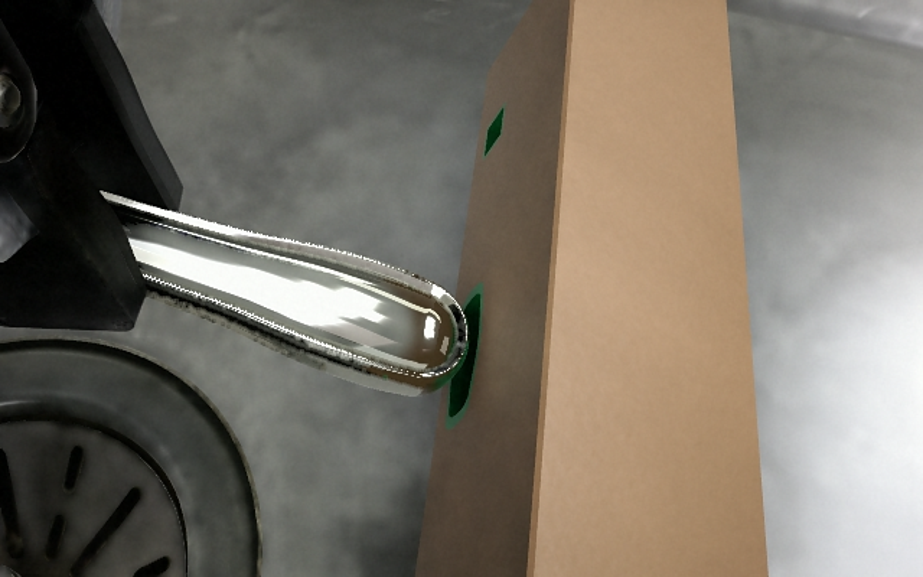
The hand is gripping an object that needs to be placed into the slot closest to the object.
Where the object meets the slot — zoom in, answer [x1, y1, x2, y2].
[20, 27, 570, 577]
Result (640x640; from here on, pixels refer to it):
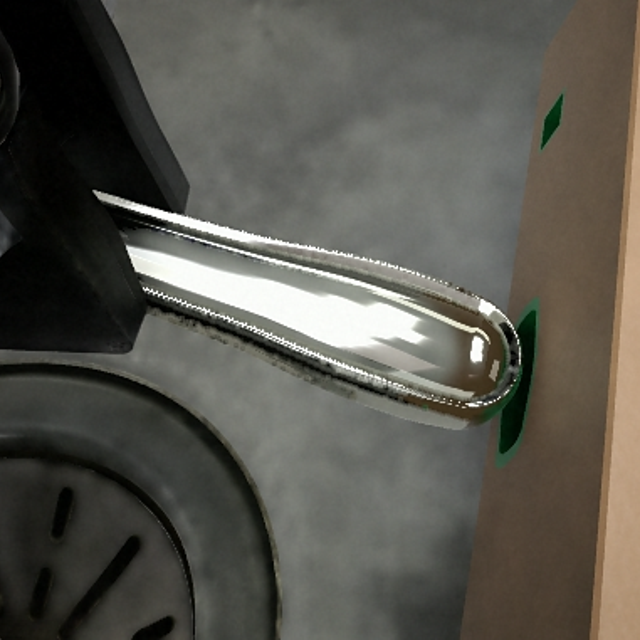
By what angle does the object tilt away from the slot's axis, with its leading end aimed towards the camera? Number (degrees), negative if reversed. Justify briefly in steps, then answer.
If it were straight, the object would be seen about 73° from end-on
It's seen about 70° from end-on
Its back end leans 73 - 70 = 3° nearer to the camera, so its leading end points further from the camera
Answer: -3
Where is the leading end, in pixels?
(515, 377)
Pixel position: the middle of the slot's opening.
(517, 380)
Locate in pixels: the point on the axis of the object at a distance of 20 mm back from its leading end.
(383, 334)
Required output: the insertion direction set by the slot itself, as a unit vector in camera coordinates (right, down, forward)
[0.91, 0.31, 0.27]
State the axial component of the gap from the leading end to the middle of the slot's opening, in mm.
0.6
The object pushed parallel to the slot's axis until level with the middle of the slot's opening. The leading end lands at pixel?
(519, 378)
